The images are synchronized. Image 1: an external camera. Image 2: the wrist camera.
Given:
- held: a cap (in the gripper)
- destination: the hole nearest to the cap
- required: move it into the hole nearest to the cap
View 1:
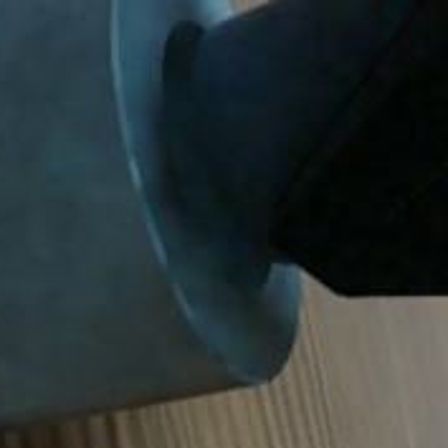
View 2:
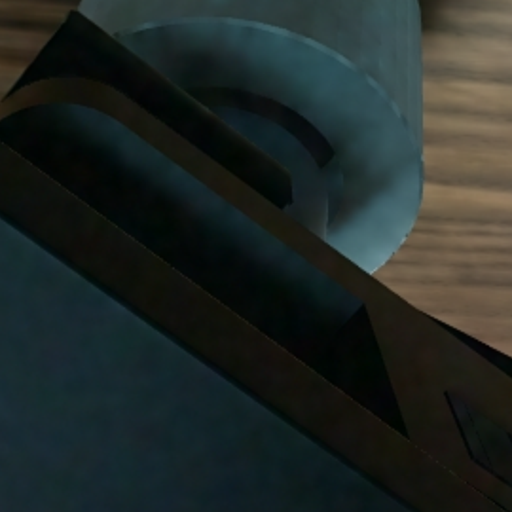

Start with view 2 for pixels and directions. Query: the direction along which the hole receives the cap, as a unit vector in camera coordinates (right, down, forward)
[0.14, -0.62, 0.77]

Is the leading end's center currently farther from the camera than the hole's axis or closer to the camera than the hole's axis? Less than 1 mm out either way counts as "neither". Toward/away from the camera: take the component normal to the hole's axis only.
Closer

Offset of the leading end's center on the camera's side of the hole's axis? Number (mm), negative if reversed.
1.8

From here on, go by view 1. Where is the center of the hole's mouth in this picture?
(222,158)

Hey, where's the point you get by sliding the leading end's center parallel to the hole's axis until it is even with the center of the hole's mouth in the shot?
(217,155)

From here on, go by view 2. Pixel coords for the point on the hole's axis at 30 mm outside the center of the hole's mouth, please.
(191,339)

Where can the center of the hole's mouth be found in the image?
(222,180)

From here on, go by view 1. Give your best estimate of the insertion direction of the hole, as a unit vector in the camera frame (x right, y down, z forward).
[-0.89, 0.19, 0.42]

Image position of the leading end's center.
(263,142)

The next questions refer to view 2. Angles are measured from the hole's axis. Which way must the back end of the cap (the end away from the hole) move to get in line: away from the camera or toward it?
Away from the camera

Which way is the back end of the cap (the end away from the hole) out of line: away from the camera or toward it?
Toward it

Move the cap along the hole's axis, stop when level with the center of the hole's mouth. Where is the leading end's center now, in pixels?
(223,172)

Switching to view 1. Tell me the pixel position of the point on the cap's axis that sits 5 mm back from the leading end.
(297,130)

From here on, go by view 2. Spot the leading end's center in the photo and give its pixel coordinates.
(218,201)
